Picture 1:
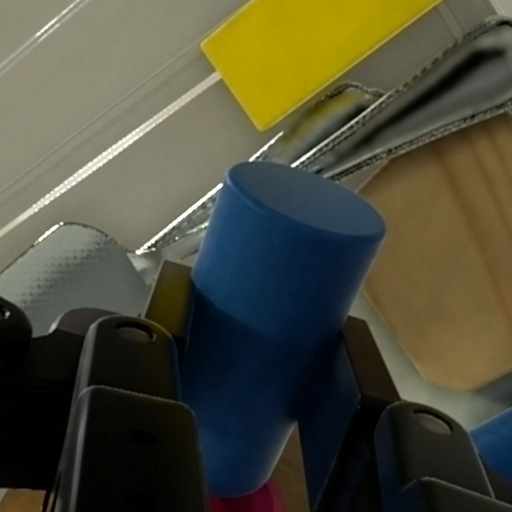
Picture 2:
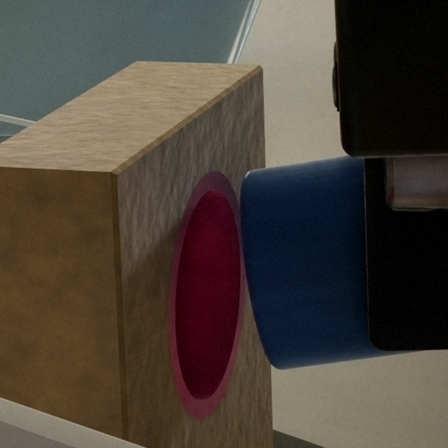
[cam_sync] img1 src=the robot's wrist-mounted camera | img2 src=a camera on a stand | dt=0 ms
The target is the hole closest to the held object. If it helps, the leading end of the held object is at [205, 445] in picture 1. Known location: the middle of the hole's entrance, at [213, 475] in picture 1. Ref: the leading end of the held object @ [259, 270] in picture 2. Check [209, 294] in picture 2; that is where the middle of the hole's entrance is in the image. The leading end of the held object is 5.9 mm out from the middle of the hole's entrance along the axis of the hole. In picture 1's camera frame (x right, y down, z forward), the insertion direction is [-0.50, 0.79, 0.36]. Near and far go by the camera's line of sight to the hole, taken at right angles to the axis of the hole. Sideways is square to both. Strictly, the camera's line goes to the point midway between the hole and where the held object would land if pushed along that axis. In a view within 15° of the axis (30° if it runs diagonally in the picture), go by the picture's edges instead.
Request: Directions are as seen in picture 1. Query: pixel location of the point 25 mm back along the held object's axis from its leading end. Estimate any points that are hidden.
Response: [244, 349]

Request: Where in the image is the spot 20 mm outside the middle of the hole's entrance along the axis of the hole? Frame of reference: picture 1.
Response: [265, 407]

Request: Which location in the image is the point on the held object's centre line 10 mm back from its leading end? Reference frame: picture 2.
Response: [329, 260]

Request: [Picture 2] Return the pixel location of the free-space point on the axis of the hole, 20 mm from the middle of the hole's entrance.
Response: [347, 304]

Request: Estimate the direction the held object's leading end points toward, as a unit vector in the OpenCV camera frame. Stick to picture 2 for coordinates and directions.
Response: [-0.96, 0.15, 0.25]

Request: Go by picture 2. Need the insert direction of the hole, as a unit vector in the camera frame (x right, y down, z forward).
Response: [-0.92, -0.05, 0.38]

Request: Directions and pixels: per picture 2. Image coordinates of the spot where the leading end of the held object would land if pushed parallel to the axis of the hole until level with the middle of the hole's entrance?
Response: [219, 268]

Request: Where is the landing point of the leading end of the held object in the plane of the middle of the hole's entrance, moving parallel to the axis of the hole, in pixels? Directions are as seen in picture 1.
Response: [190, 465]

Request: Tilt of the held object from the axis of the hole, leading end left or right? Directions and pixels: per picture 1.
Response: Right

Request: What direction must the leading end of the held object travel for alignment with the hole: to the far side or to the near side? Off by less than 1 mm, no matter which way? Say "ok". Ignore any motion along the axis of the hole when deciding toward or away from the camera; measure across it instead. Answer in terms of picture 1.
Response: Far side

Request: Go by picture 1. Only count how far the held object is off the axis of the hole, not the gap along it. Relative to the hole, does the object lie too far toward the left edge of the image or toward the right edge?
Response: It lies too far toward the left edge.

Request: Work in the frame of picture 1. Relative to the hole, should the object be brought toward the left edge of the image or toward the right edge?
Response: It should be brought toward the right edge.

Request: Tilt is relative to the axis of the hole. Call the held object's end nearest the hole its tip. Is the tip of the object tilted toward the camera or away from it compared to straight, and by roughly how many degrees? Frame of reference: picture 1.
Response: Away from the camera, 9°

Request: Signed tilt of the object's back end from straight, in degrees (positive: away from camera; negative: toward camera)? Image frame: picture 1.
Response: -9°

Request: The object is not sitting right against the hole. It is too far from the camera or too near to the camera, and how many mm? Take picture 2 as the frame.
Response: Too far from the camera, by 4.1 mm.

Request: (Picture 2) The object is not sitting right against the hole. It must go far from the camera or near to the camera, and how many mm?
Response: Near to the camera, by 4.1 mm.
